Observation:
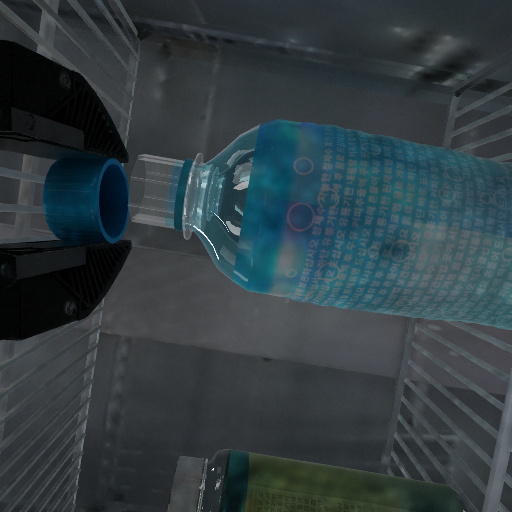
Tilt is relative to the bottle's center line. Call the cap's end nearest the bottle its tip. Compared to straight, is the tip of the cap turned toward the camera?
Yes
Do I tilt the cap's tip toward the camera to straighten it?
No.
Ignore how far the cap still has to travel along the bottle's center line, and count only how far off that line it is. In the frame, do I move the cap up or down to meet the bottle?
up
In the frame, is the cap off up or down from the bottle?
down
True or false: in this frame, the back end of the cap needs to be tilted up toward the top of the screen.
True
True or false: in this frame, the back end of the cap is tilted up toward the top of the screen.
False
